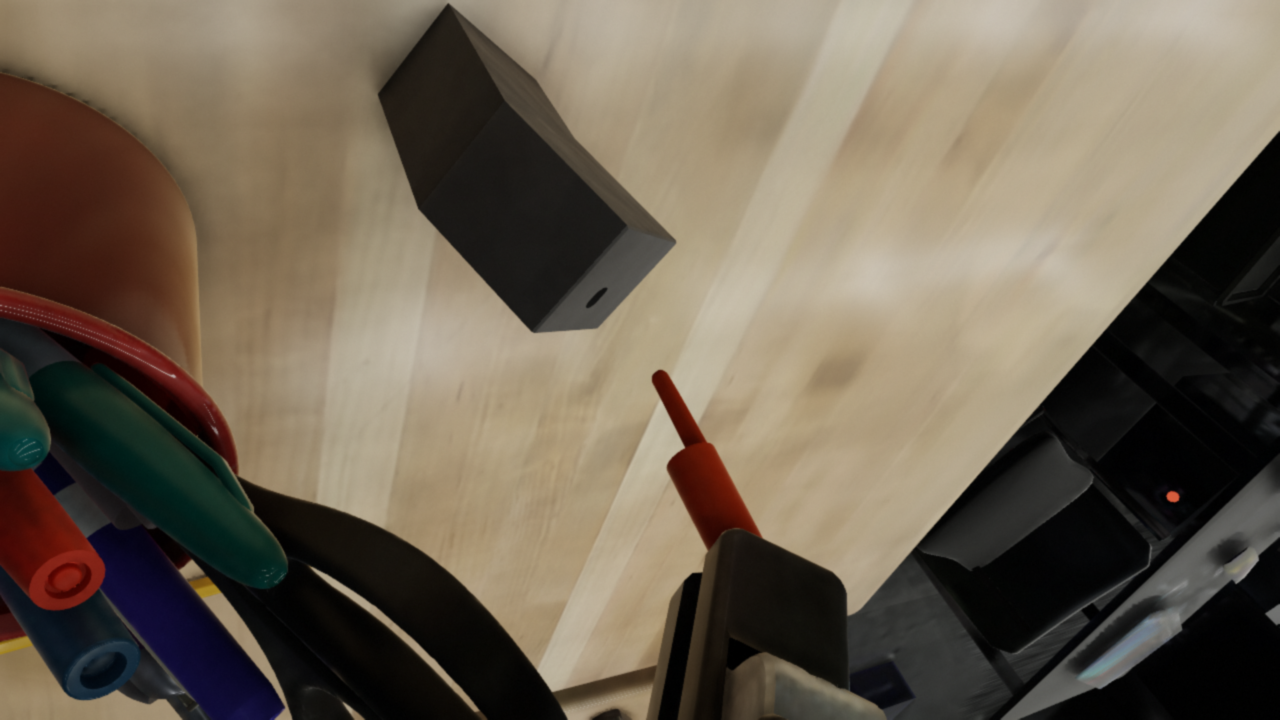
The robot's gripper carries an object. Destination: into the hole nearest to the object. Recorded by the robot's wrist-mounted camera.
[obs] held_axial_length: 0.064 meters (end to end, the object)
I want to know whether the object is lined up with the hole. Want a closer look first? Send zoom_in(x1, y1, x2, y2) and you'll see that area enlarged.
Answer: zoom_in(530, 200, 810, 480)
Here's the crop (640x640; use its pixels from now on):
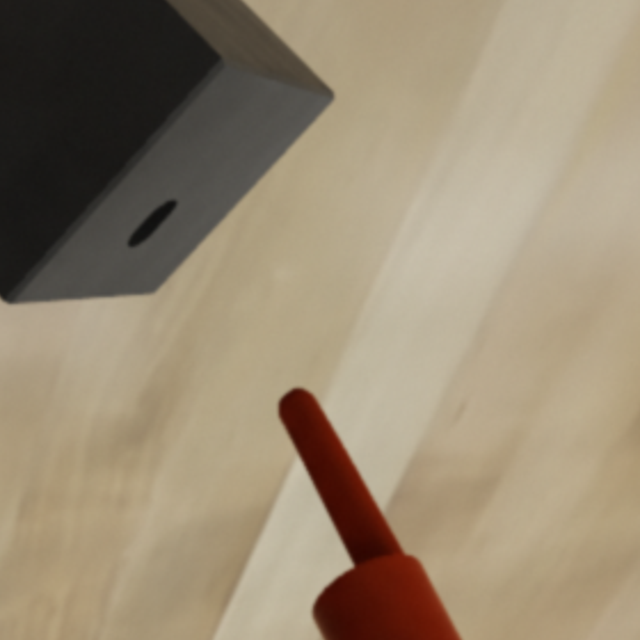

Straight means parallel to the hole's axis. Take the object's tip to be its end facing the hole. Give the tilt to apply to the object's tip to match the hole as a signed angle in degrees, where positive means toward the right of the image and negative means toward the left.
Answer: -13°

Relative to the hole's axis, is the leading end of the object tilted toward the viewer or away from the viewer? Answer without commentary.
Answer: Away

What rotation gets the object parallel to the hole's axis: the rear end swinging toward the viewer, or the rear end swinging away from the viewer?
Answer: Away

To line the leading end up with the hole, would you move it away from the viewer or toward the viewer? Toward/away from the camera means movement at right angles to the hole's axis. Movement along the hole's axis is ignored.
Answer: Away

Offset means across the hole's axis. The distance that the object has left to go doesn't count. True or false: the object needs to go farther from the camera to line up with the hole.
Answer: True

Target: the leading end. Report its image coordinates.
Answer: (291, 395)

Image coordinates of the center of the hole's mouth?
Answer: (151, 223)

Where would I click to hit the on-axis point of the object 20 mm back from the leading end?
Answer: (386, 575)

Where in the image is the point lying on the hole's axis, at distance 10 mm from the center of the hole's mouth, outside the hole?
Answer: (223, 299)

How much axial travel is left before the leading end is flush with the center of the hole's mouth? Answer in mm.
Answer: 22.0 mm

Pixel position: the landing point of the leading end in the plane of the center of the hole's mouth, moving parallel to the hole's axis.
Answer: (124, 219)
